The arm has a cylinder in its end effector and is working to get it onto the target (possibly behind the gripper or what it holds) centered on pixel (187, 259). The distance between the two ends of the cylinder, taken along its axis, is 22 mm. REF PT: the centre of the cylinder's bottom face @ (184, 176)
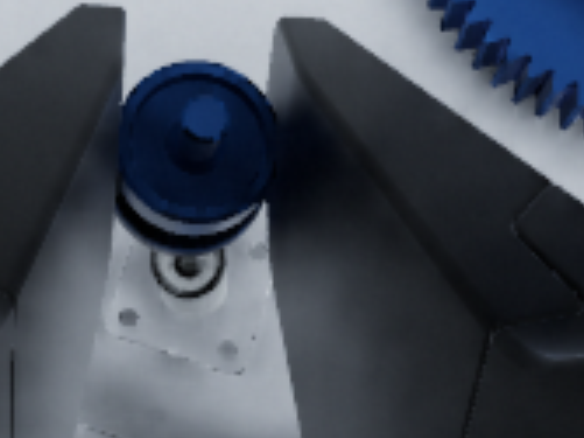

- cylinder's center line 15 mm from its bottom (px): (198, 139)
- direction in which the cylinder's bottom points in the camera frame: [0.01, 0.29, 0.96]
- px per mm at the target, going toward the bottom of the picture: 9.0
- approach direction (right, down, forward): [0.12, 0.35, 0.93]
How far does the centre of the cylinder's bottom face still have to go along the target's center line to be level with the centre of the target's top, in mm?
Unclear when looking along the axis: roughly 26 to 42 mm. A look from the side would help.
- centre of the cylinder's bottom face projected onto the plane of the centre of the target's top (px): (196, 244)
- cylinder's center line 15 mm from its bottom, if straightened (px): (176, 128)
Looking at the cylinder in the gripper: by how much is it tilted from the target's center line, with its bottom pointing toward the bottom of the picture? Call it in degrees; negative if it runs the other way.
-3
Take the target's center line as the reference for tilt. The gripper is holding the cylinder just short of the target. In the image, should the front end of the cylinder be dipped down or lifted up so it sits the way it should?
down
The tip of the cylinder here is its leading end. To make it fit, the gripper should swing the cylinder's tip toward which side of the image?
Right
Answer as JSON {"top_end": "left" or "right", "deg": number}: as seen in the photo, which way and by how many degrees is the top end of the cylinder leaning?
{"top_end": "right", "deg": 6}
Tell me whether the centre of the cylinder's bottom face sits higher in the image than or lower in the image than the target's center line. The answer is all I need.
higher
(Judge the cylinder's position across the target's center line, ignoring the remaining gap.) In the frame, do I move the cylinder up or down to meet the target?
down
